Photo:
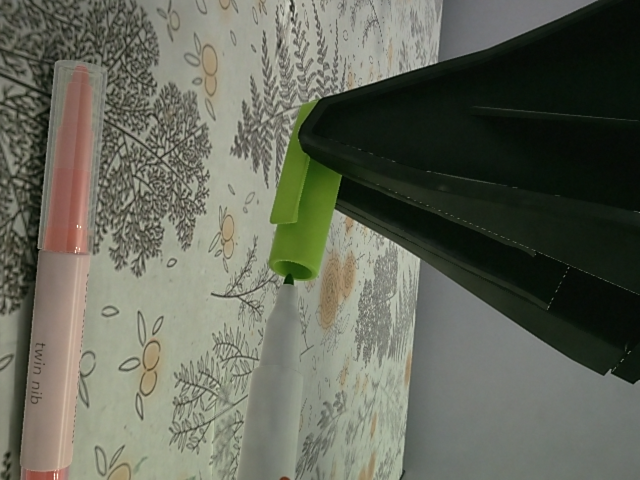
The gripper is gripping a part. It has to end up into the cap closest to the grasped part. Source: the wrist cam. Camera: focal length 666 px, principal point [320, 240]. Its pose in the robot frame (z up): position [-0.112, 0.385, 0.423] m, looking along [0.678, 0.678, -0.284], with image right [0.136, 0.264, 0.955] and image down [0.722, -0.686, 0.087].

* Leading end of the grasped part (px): [289, 273]
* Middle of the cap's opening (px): [292, 269]
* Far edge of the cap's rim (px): [291, 276]
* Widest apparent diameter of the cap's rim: 39 px
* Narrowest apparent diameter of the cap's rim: 15 px
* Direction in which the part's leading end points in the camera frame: [0.08, -0.82, 0.57]
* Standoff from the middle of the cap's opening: 0.4 mm
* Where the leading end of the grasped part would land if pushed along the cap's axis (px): [290, 271]
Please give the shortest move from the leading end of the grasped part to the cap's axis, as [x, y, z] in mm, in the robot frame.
[-1.2, -0.4, 0.9]
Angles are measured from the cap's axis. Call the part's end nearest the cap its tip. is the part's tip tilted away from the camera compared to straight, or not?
yes
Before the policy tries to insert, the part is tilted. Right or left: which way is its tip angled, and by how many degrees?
Left, 6 degrees
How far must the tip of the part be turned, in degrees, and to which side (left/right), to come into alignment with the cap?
6 degrees, right
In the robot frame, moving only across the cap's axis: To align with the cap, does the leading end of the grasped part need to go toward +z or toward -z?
+z
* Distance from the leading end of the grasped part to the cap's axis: 1.6 mm
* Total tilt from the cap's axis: 12°
